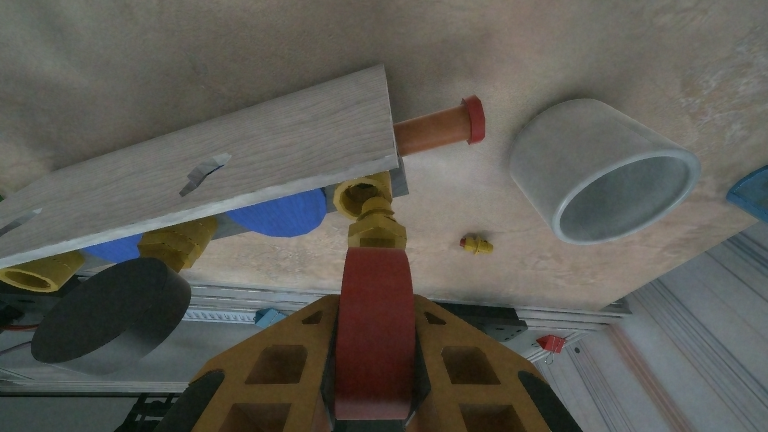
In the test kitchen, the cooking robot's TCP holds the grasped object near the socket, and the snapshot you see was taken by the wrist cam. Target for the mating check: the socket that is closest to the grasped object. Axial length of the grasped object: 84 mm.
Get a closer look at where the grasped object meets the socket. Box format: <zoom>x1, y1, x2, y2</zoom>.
<zoom>280, 160, 430, 310</zoom>
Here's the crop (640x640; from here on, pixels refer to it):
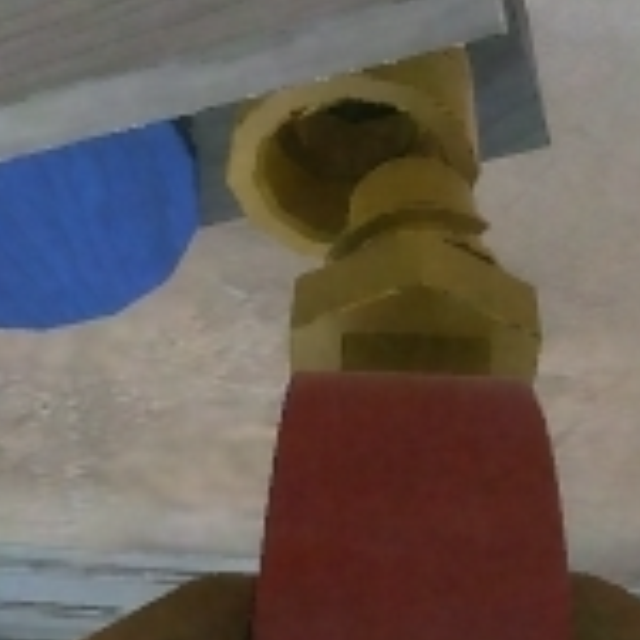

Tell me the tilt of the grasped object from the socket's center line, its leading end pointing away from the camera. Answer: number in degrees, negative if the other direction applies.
3.3

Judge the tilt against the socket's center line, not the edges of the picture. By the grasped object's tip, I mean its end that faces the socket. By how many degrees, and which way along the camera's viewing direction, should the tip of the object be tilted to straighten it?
3.3° toward the camera

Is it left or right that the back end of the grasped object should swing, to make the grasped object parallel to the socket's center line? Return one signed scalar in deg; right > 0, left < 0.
1.0

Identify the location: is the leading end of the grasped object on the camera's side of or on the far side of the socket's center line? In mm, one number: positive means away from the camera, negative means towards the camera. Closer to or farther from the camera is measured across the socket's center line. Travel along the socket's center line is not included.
3

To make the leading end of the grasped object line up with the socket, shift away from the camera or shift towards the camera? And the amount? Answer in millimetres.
3 mm towards

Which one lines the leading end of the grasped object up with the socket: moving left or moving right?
left

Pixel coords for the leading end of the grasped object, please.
(413, 200)

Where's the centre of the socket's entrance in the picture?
(352, 177)

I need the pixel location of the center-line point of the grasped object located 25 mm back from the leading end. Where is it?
(412, 354)

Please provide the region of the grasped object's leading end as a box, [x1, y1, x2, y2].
[352, 151, 474, 246]

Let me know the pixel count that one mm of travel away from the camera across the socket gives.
6.5

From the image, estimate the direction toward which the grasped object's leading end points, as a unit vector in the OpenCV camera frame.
[-0.02, -0.65, 0.76]

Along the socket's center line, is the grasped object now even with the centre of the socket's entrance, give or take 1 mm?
yes

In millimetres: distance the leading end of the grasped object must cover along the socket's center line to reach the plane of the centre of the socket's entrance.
1 mm

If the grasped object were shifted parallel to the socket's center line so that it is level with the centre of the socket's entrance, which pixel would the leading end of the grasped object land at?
(413, 196)

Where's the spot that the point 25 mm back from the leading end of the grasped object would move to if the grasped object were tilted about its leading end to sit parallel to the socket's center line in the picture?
(416, 363)
